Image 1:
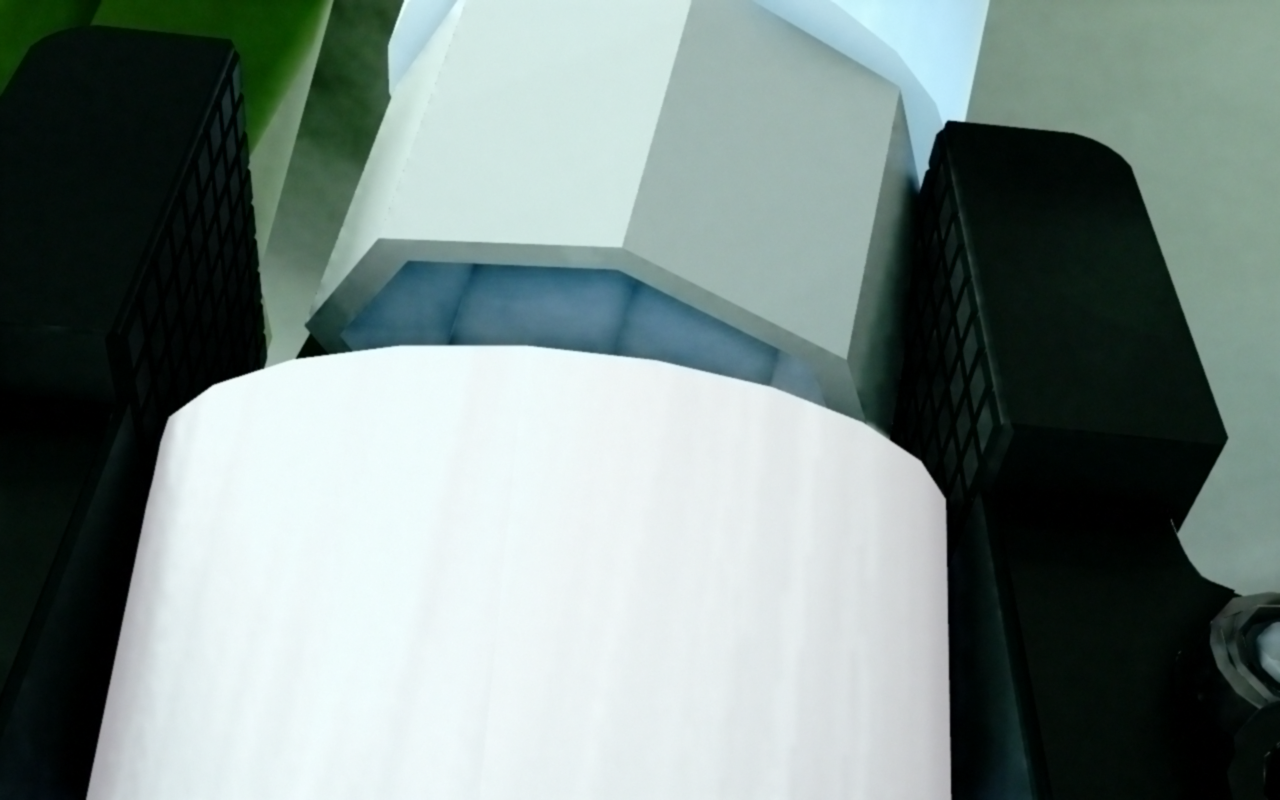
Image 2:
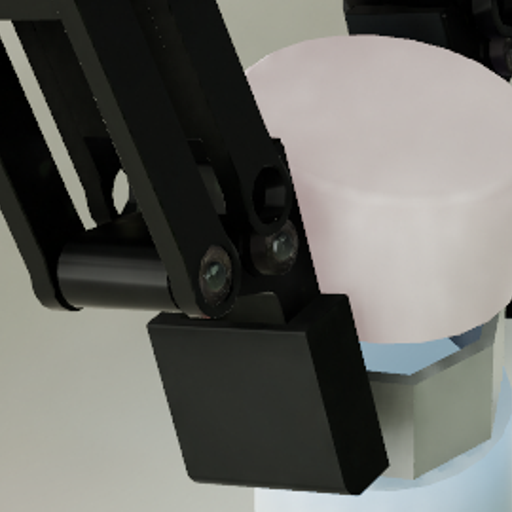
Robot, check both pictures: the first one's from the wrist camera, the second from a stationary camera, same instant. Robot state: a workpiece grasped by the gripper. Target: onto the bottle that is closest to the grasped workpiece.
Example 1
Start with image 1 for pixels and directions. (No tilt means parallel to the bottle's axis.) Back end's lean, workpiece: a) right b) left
a
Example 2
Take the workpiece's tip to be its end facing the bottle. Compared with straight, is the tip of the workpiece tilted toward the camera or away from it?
The tip is tilted 2° toward the camera.
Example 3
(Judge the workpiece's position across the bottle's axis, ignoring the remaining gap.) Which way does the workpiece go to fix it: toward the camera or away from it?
Away from the camera, 1.6 mm.
